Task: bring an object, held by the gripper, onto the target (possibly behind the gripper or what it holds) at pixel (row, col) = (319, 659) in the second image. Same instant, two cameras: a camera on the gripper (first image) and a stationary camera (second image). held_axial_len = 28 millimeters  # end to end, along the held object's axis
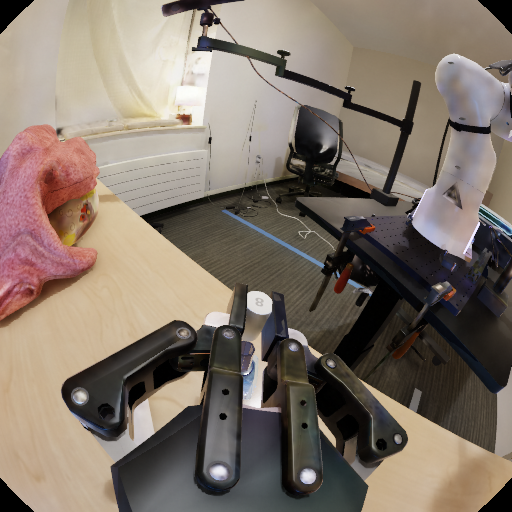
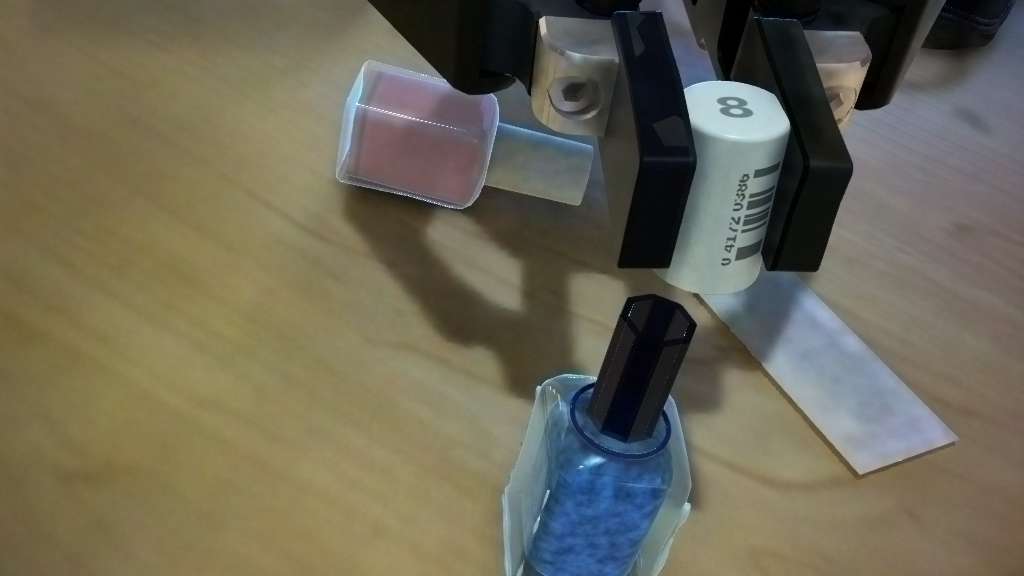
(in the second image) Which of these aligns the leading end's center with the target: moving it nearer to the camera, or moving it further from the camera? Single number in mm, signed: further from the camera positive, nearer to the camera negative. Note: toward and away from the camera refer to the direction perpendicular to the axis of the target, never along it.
3

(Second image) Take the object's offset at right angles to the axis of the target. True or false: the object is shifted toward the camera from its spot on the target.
True

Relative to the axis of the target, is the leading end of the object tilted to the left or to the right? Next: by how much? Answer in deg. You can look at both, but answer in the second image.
8° right

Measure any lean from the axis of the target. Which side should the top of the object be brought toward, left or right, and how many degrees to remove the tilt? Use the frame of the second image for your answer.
Right, 8°

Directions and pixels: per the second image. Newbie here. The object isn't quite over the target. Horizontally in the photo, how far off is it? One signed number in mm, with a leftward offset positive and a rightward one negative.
-3 mm

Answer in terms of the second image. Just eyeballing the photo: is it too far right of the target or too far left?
It's too far right.
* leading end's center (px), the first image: (246, 329)
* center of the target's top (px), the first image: (245, 348)
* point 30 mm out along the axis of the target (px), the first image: (251, 320)
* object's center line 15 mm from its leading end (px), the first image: (252, 315)
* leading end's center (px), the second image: (702, 261)
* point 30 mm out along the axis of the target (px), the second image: (715, 174)
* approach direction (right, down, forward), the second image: [-0.21, 0.76, 0.62]
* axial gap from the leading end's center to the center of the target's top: 16 mm
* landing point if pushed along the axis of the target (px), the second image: (672, 335)
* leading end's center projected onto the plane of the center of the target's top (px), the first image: (243, 343)
